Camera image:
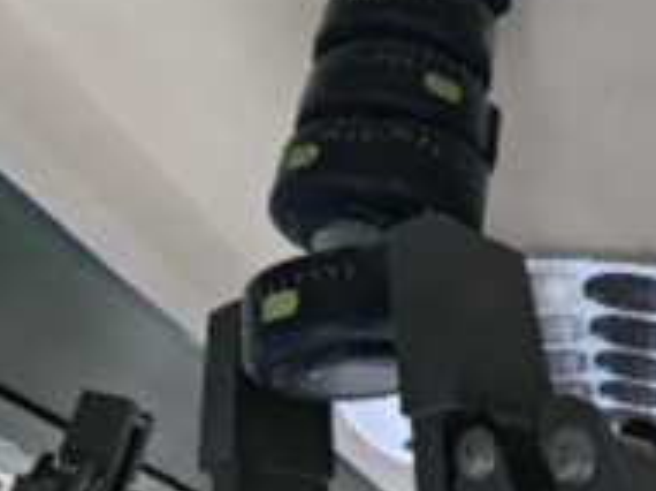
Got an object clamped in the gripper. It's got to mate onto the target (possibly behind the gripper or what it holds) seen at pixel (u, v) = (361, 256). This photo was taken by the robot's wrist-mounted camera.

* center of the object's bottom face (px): (356, 286)
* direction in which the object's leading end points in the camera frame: [-0.05, -0.83, 0.56]
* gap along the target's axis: 5.1 mm
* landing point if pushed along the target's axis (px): (363, 252)
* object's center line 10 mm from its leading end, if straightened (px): (341, 360)
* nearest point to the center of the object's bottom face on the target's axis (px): (354, 290)

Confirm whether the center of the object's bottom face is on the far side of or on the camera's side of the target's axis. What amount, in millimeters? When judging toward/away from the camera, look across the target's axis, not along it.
camera's side, 1.6 mm

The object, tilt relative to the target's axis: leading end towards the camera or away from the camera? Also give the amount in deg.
0 degrees
